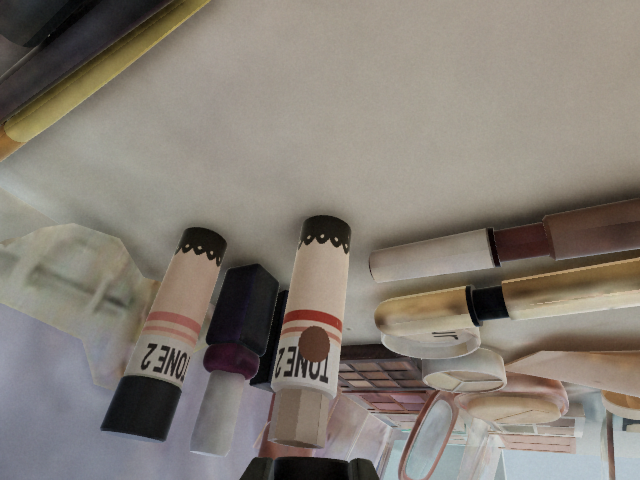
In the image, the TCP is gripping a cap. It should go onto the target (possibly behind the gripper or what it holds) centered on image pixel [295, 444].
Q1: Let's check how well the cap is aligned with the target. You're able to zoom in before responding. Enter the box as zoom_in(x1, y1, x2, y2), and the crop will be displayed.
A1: zoom_in(240, 330, 390, 480)
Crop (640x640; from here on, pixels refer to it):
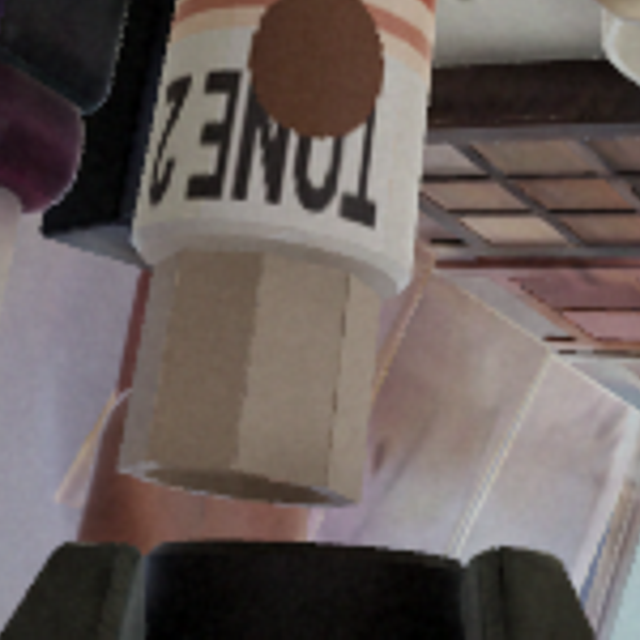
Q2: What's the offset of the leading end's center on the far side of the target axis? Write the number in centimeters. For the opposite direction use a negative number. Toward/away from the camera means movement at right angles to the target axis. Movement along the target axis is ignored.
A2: -0.19
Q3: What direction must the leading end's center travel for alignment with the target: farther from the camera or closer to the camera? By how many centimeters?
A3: farther, 0.19 cm
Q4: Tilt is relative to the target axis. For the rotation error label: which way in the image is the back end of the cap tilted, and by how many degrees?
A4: Right, 5°
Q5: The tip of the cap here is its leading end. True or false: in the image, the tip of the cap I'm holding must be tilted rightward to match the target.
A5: True
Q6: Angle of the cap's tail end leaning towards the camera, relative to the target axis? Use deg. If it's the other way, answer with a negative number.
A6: -1
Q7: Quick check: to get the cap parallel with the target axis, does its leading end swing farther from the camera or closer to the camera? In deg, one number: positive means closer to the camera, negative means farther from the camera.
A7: -1
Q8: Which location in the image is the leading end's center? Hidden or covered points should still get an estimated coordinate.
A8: (308, 554)
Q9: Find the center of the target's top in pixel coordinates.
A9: (238, 487)
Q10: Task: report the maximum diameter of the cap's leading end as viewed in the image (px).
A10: 327 px
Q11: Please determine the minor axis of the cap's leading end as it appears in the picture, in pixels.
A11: 26 px
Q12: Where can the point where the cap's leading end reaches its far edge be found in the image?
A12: (303, 566)
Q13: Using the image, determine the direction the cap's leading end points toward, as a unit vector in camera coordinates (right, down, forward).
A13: [0.04, -0.83, 0.56]
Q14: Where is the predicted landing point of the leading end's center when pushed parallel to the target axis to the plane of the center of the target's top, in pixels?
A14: (315, 495)
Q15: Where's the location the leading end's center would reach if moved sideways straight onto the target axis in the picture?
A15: (229, 545)
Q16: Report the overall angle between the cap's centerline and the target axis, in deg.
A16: 5 deg
